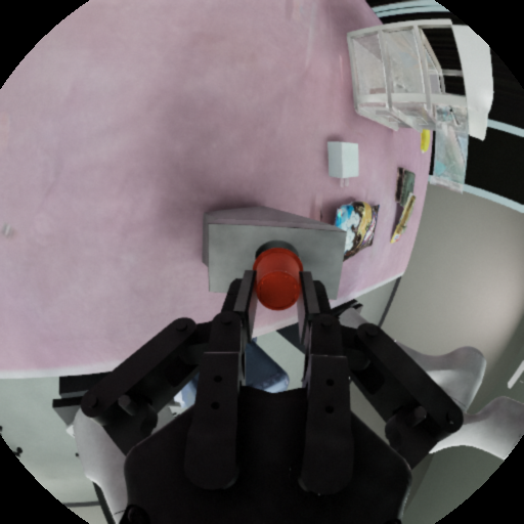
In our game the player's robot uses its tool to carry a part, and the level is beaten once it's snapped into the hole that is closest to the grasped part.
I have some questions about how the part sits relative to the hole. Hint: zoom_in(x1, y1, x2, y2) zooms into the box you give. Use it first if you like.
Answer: zoom_in(240, 220, 350, 330)
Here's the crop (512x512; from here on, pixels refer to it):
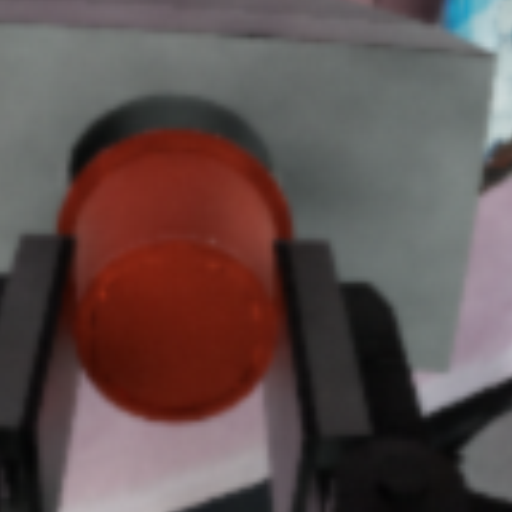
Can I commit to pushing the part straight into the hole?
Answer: Yes. It's lined up and straight, so slide it straight in.
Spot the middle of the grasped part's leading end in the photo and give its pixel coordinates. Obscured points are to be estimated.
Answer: (174, 242)
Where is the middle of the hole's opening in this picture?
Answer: (170, 205)
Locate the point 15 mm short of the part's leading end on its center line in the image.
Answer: (175, 287)
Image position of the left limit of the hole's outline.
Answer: (57, 206)
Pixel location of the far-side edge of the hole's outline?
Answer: (171, 309)
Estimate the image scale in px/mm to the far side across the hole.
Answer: 6.6
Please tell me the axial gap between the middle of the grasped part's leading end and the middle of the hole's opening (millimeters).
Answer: 16 mm
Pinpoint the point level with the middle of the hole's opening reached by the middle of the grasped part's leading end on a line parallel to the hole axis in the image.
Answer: (173, 206)
